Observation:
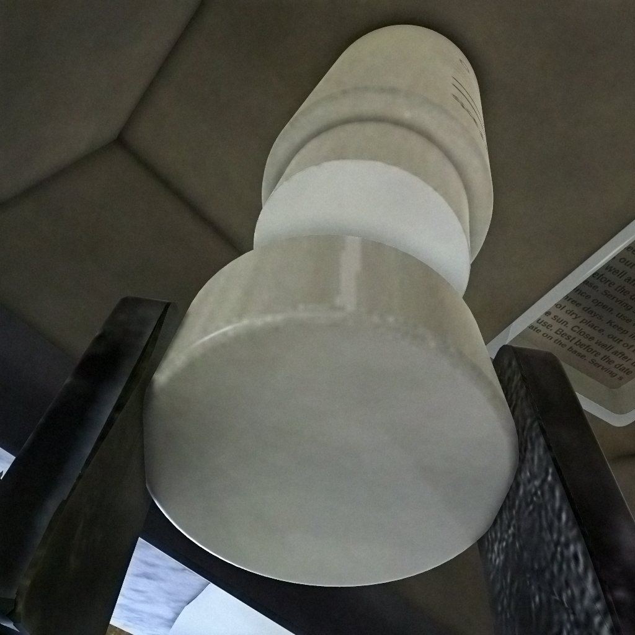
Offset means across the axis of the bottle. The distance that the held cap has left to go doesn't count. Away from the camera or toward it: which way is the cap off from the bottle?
away
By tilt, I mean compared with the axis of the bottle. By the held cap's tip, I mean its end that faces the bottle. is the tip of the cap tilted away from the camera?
yes
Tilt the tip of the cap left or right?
Right
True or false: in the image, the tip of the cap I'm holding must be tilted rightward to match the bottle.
True
